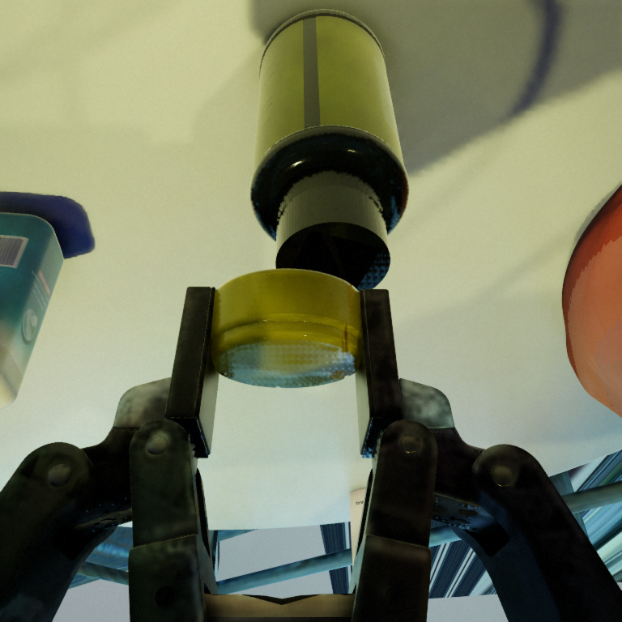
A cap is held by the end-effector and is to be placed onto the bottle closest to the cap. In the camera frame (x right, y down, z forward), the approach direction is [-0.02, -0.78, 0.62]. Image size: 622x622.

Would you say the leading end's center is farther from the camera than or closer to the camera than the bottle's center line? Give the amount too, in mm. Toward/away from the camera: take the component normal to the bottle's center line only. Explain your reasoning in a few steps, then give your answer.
Leading end at x=287, y=305, bottle at x=332, y=264
Gap along the axis ≈ 15.3 mm
Pushed straight on, it lands at x=287, y=263
Its miss has a component of 2.2 px closer to the camera
Scale that way ≈ 2.43 px/mm
Offset = 2.2 / 2.43 = 0.9 mm
So: 0.9 mm closer
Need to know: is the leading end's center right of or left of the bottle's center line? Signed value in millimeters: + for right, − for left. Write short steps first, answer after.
Leading end at x=287, y=305, bottle at x=332, y=264
Gap along the axis ≈ 15.3 mm
Pushed straight on, it lands at x=287, y=263
Its miss has a component of 44.7 px left
Scale that way ≈ 3.54 px/mm
Offset = 44.7 / 3.54 = 12.6 mm
So: -12.6
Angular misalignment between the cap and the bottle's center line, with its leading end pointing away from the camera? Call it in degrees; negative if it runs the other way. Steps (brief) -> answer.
Leading end at x=287, y=305
10 mm back along its center line: x=287, y=340
If it were straight, that would be at x=286, y=335
The difference has a component of 5.3 px farther from the camera
At about 2.29 px/mm, that's 5.3 / 2.29 = 2.3 mm
Its back end leans asin(2.3 / 10) = 13° that way, so its leading end points closer to the camera
So: -13
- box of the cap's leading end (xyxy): [211, 268, 362, 334]
